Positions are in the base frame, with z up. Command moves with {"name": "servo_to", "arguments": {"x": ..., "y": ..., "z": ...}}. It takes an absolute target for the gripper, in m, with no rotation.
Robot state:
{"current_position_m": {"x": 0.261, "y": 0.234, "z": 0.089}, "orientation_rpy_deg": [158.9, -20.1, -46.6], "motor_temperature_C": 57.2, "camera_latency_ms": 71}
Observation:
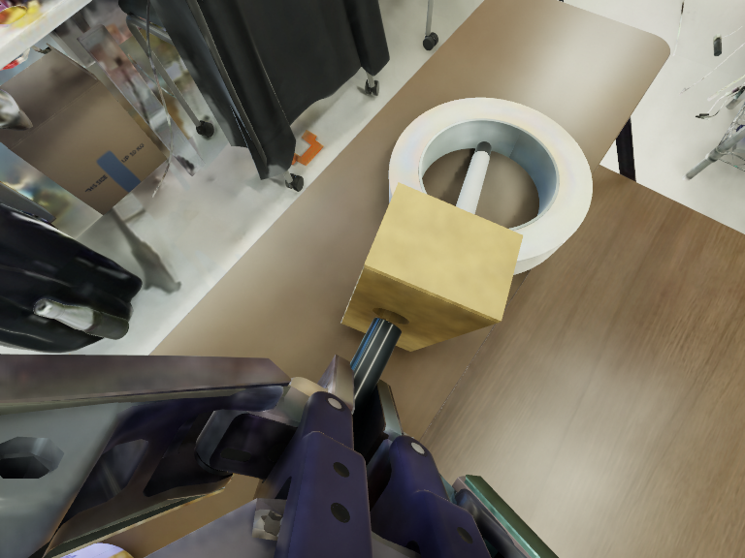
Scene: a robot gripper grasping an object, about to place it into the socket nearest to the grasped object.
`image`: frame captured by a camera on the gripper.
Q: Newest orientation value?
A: [158.9, -20.1, -46.6]

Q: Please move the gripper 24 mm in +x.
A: {"name": "servo_to", "arguments": {"x": 0.285, "y": 0.234, "z": 0.089}}
